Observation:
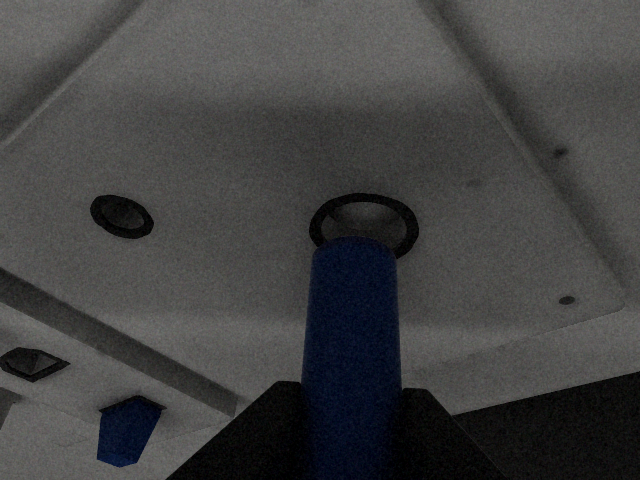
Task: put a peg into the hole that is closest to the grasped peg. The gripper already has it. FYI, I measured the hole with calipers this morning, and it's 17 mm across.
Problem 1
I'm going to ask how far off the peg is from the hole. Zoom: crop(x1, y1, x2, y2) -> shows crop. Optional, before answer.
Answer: crop(170, 110, 540, 480)
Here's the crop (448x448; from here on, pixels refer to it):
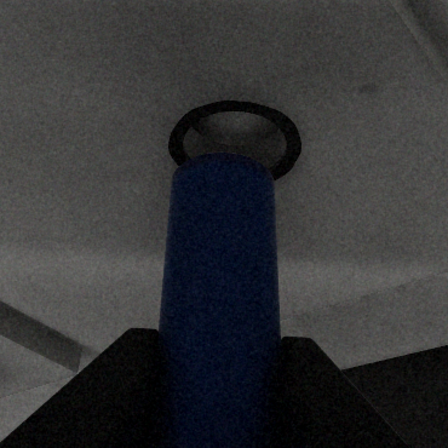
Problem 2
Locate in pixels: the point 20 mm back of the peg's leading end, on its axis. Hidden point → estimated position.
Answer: (219, 298)
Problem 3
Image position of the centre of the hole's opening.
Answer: (234, 147)
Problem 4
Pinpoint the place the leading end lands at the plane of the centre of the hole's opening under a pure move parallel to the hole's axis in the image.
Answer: (224, 140)
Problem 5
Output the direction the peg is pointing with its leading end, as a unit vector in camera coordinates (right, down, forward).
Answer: [0.06, -0.76, 0.64]
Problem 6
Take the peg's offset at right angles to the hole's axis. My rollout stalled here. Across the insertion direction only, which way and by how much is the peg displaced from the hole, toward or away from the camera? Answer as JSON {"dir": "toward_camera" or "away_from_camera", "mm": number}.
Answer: {"dir": "toward_camera", "mm": 1.7}
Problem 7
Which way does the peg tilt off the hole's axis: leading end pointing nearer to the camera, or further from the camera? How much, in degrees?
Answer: 0°
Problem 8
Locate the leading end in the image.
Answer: (222, 183)
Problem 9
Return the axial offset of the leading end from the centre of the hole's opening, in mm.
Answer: 9.0
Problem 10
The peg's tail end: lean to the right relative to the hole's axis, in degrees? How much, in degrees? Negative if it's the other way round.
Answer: 1
